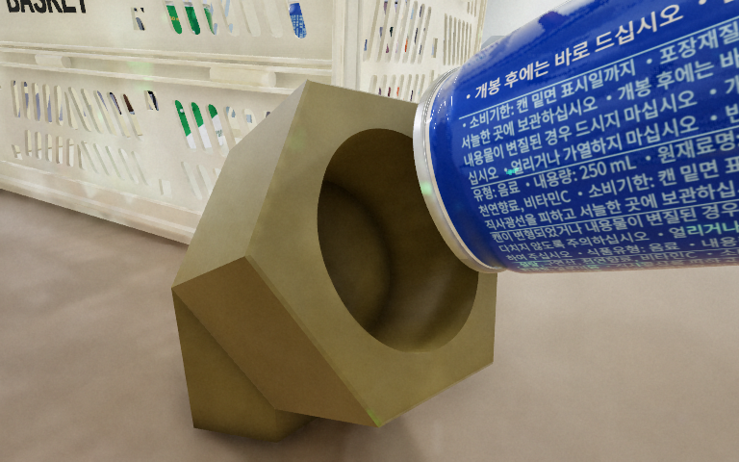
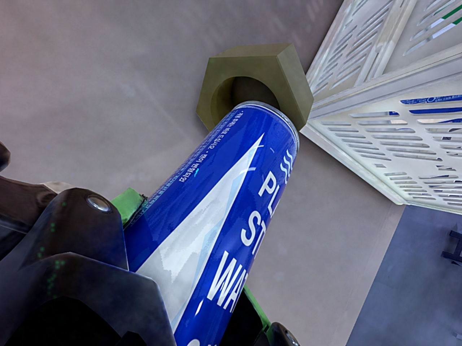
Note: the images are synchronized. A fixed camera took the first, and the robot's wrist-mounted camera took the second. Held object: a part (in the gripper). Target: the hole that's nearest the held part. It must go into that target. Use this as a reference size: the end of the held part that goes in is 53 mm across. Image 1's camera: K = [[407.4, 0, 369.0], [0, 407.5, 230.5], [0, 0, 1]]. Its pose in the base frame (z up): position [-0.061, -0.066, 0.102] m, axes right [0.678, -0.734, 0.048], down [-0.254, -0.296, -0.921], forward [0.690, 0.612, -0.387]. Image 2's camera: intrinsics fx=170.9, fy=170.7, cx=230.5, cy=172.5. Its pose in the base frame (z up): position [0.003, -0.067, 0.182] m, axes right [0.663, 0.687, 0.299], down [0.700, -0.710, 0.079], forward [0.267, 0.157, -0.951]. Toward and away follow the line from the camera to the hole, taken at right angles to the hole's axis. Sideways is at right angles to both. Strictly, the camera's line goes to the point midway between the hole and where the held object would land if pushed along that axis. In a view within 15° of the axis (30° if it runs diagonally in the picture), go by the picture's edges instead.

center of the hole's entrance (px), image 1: (411, 235)
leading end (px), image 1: (478, 170)
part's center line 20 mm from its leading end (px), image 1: (563, 149)
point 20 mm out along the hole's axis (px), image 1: (481, 213)
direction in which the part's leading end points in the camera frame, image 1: [-0.70, 0.13, 0.70]
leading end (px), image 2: (259, 138)
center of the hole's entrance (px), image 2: (243, 117)
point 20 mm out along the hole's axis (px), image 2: (231, 131)
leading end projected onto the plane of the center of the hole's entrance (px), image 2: (266, 128)
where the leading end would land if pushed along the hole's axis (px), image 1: (435, 188)

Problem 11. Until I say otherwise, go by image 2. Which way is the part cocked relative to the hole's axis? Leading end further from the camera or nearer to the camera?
nearer
